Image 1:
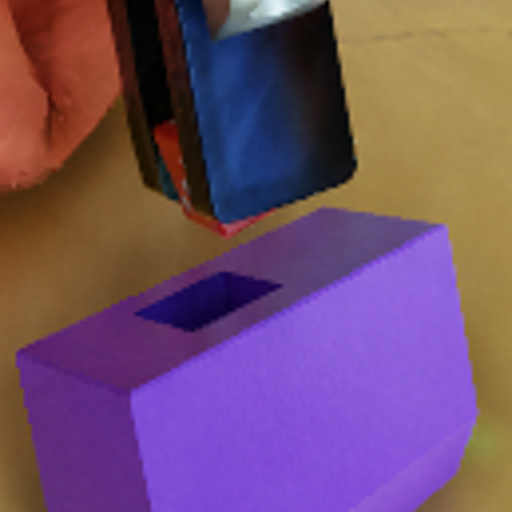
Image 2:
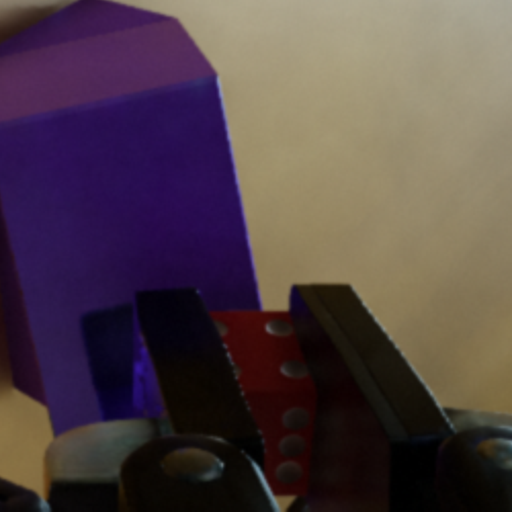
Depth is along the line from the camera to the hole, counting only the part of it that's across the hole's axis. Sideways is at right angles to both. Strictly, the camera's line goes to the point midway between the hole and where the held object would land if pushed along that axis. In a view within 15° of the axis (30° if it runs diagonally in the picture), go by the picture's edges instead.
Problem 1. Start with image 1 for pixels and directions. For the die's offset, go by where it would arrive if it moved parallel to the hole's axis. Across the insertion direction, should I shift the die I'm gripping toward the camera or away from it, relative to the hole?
I should shift it away from the camera.

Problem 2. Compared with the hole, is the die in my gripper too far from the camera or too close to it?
It's too close to the camera.

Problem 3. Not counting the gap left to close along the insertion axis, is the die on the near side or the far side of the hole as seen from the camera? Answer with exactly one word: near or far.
near

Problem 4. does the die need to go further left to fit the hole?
yes

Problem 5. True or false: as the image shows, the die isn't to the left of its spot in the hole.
True

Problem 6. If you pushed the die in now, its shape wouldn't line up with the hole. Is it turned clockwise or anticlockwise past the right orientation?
It's turned clockwise past it.

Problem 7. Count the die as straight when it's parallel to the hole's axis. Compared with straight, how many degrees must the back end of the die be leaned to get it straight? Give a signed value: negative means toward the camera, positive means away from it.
+5°

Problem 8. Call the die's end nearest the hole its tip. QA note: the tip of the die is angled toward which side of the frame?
Right

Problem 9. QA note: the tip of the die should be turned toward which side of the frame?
Left

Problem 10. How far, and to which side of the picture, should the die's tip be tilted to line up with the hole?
11° to the left
